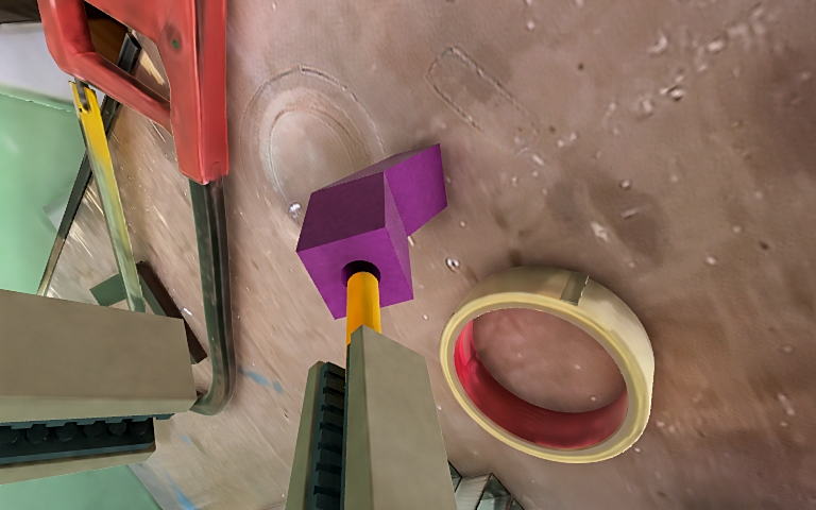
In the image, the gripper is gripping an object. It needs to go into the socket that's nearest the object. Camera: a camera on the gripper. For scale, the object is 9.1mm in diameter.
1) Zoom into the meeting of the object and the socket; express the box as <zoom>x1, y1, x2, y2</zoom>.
<zoom>340, 230, 480, 370</zoom>
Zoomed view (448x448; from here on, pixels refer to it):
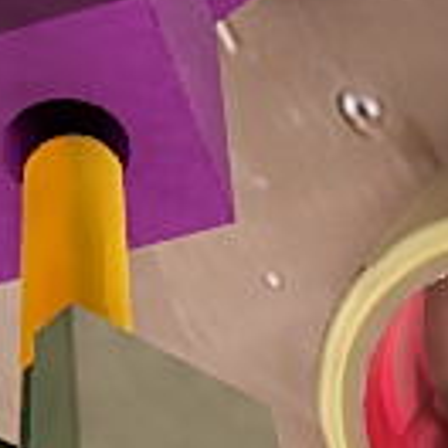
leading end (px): [72, 155]
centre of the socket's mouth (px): [65, 150]
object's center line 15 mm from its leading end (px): [75, 273]
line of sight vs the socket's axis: 39°
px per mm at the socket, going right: 10.2
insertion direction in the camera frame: [-0.06, -0.59, 0.81]
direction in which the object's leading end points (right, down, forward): [-0.10, -0.64, 0.77]
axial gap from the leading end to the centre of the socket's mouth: 4.9 mm
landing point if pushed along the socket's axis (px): [74, 123]
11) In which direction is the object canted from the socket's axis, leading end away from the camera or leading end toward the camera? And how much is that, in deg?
toward, 3°
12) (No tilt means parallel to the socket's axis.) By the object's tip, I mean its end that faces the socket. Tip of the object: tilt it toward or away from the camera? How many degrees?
Away, 3°
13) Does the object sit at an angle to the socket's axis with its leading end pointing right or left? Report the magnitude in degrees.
left, 3°
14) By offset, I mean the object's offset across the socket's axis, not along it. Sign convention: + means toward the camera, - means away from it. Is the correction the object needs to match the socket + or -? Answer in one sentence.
The correction is -.
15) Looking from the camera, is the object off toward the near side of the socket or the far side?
Near side
